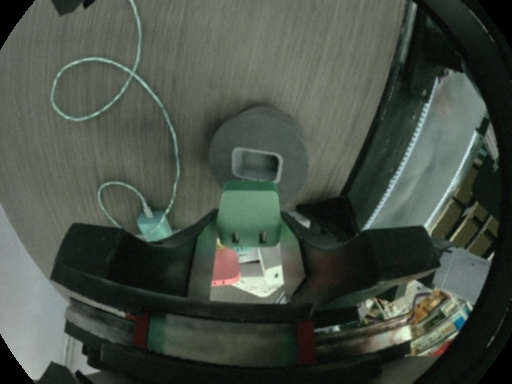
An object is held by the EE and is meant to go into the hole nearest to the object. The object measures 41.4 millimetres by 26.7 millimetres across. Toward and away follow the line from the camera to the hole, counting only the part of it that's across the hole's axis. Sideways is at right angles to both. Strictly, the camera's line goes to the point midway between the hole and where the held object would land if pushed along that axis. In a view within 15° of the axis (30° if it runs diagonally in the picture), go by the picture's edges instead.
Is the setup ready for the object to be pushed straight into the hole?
No. Tilt the object's tail end 17 degrees left, pivoting on its leading end. Roll it 3 degrees clockwise, as seen from its tail end. Shift the object 3.0 mm left and 2.5 mm toward the camera. Then push it straight in.
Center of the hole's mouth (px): (256, 165)
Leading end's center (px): (250, 180)
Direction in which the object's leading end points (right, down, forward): [0.00, -0.64, 0.77]
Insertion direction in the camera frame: [0.26, -0.51, 0.82]
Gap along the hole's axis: 23.4 mm
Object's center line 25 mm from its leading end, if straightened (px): (241, 196)
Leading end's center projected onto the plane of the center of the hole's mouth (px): (257, 169)
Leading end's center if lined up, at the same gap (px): (249, 176)
